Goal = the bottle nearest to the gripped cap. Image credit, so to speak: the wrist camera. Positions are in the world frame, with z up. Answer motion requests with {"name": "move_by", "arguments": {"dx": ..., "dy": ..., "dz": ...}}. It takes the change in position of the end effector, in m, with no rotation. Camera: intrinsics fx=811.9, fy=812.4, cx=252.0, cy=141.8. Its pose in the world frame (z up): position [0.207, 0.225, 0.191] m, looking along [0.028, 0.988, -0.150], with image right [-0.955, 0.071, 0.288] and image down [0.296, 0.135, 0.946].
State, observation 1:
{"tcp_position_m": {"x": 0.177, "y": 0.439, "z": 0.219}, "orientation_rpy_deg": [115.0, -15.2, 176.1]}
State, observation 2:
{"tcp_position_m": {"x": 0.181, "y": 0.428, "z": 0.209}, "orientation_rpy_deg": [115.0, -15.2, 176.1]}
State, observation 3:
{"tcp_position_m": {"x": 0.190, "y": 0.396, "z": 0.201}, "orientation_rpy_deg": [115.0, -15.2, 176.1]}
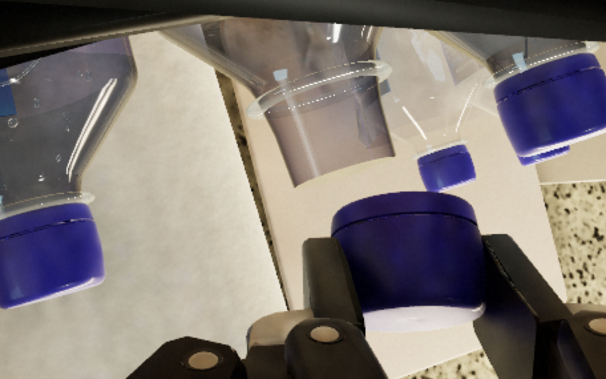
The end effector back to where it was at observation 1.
{"name": "move_by", "arguments": {"dx": -0.013, "dy": 0.043, "dz": 0.018}}
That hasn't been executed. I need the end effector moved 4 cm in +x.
{"name": "move_by", "arguments": {"dx": 0.040, "dy": 0.000, "dz": 0.000}}
